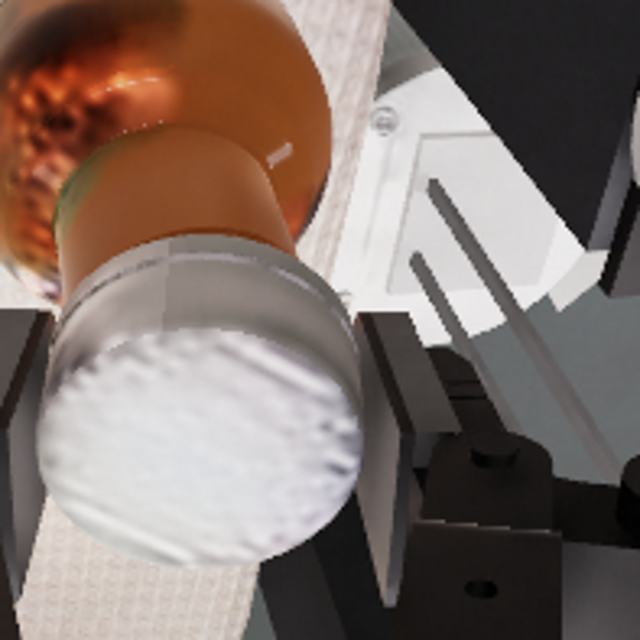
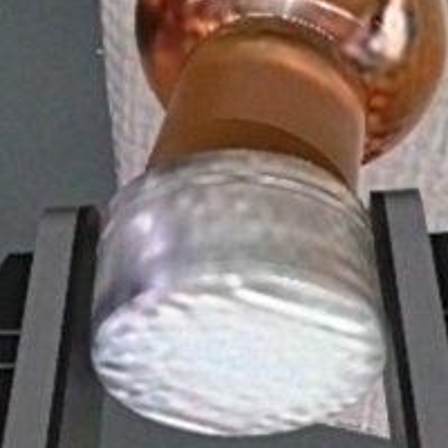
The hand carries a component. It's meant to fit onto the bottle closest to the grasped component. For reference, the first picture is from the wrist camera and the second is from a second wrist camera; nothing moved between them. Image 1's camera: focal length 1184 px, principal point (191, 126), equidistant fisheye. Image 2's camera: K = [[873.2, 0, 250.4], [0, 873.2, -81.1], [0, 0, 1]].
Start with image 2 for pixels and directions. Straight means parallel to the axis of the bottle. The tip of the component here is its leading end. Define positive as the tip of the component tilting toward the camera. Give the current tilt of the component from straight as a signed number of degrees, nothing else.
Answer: 2

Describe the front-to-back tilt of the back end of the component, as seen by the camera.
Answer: Leaning away from the camera

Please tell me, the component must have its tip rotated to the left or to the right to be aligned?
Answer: To the right.
